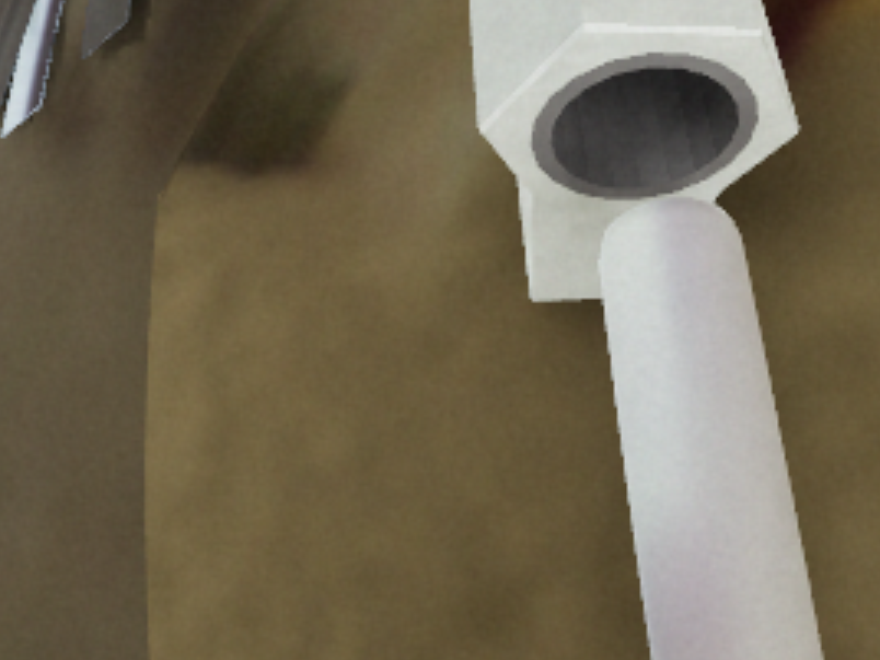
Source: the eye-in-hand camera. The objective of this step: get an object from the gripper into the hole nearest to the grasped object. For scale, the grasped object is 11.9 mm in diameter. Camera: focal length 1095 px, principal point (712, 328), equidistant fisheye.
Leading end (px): (667, 230)
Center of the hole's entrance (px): (645, 131)
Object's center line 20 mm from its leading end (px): (702, 450)
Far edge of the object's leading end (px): (674, 267)
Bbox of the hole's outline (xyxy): [550, 67, 738, 188]
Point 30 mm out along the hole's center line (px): (706, 442)
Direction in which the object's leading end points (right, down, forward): [-0.15, -0.86, 0.50]
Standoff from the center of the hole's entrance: 0.0111 m
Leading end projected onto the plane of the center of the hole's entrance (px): (646, 127)
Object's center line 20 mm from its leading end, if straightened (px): (710, 453)
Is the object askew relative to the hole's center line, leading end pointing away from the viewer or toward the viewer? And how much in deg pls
2° away
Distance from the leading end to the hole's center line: 0.0007 m
